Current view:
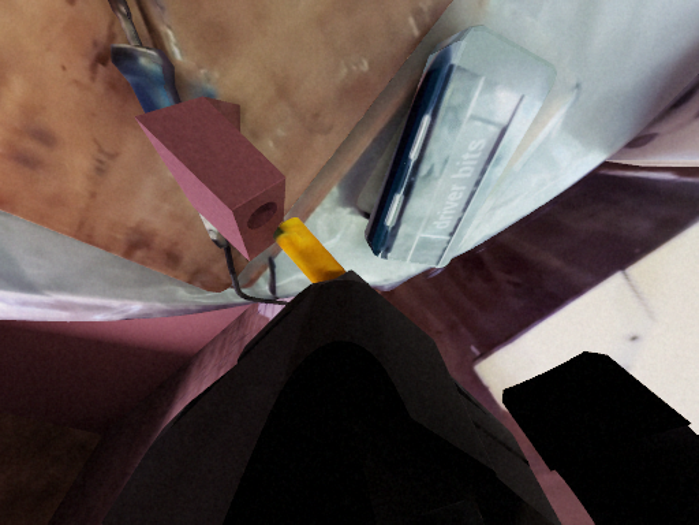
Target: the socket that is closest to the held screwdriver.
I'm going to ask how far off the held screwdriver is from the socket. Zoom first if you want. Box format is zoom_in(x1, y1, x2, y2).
zoom_in(220, 160, 360, 300)
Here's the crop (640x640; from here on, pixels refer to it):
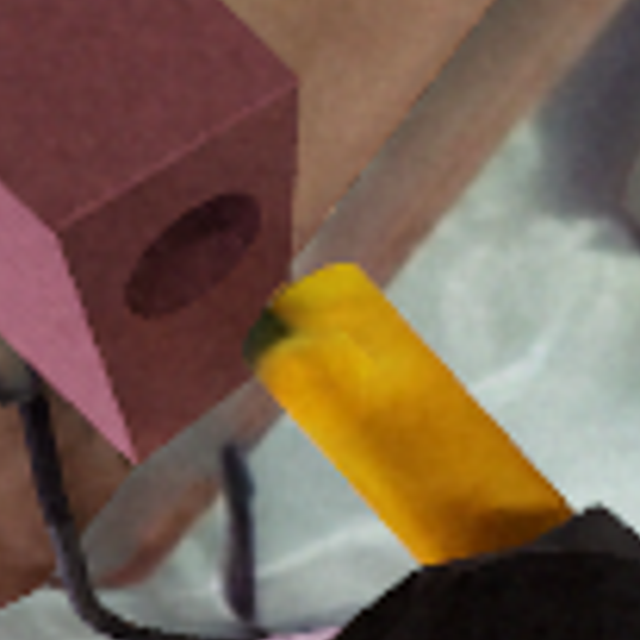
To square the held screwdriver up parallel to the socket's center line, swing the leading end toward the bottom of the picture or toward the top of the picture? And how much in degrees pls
4° down
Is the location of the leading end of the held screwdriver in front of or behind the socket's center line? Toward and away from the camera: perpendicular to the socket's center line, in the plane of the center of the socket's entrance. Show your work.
Leading end at [277, 286], socket at [196, 256]
Gap along the axis ≈ 5.9 mm
Pushed straight in, it lands at [243, 252]
Its miss has a component of 29.2 px away from the viewer
Scale that way ≈ 3.71 px/mm
Offset = 29.2 / 3.71 = 7.9 mm
Answer: Behind
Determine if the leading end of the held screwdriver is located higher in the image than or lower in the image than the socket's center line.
Higher
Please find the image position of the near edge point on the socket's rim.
[165, 228]
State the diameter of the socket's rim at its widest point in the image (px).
168
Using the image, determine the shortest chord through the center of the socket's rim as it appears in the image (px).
76
